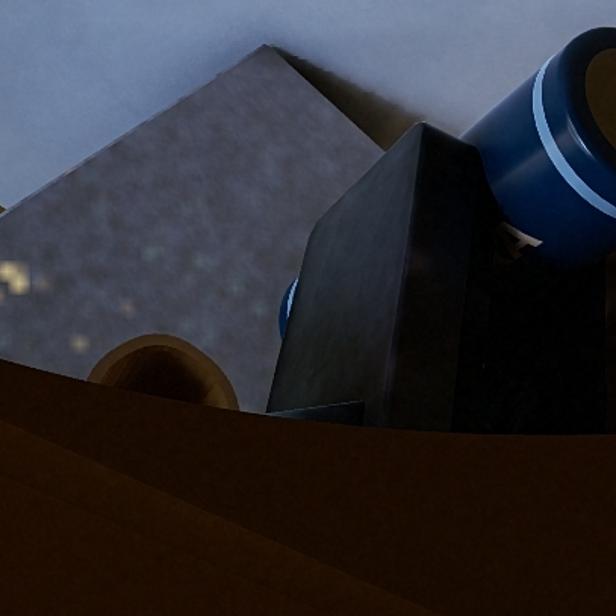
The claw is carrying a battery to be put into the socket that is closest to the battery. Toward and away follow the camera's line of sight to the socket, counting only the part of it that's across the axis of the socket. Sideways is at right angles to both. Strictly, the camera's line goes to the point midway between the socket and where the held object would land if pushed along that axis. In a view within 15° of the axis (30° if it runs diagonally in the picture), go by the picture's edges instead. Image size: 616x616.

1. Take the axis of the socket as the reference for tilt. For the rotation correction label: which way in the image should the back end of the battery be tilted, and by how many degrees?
Left, 6°
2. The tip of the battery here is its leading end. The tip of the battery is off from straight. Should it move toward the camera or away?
toward
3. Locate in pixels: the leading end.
[335, 332]
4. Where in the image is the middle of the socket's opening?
[163, 411]
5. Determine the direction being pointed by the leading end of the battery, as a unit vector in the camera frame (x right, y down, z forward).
[-0.49, 0.49, 0.72]
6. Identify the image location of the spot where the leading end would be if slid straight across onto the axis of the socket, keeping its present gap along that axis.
[261, 277]
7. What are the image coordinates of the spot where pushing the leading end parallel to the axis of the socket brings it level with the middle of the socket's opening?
[226, 458]
